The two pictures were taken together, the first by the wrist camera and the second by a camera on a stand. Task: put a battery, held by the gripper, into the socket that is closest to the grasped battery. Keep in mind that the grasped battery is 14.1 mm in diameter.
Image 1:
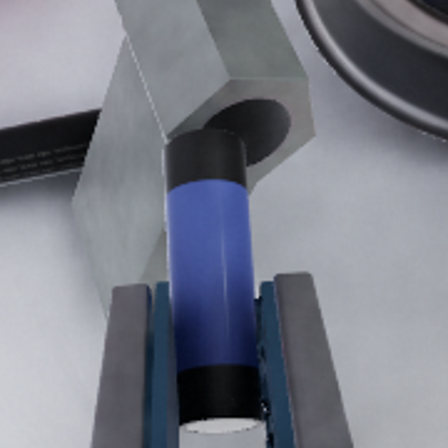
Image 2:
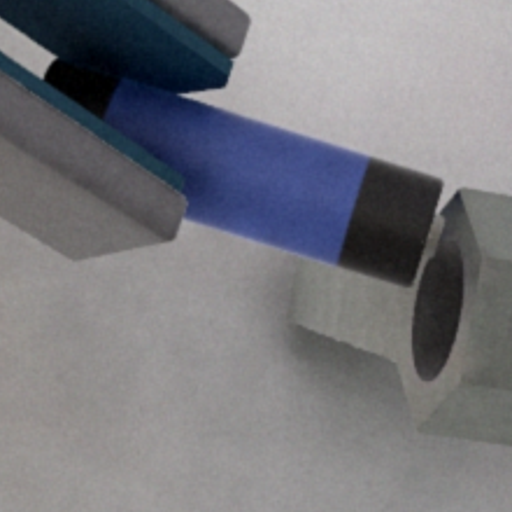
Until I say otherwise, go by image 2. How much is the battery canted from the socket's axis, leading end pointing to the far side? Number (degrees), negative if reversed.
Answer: -18
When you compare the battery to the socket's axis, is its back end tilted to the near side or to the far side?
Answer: far side
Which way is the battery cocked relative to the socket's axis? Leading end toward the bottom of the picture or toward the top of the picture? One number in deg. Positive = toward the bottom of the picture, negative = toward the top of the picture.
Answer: 8
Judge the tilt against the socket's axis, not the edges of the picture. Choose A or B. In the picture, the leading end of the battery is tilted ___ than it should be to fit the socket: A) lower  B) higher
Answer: A
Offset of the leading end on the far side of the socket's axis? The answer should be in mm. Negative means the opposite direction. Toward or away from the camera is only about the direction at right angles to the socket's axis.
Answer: -1
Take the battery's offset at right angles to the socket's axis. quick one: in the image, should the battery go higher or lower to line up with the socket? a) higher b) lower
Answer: b
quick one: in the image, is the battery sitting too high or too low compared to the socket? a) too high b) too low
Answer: a
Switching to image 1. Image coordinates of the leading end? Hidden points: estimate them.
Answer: (202, 139)
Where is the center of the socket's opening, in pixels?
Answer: (243, 135)
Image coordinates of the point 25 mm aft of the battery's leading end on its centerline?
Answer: (211, 276)
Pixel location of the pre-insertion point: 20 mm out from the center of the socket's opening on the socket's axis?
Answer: (279, 222)
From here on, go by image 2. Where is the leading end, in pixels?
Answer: (439, 238)
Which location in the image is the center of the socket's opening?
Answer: (437, 309)
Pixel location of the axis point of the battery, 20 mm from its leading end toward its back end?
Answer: (281, 188)
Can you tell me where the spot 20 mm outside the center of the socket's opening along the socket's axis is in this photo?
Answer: (280, 283)
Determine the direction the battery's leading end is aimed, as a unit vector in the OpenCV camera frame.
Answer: [0.95, 0.30, 0.04]
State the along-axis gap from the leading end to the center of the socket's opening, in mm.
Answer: 1
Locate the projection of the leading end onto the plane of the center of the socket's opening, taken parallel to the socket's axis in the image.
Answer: (450, 240)
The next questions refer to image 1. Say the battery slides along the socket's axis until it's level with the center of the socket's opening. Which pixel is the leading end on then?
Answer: (200, 133)
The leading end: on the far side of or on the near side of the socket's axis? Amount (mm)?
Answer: 5 mm to the near side
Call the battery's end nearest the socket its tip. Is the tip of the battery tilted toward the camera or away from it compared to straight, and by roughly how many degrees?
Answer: Toward the camera, 11°
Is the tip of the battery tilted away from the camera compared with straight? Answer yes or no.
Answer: no
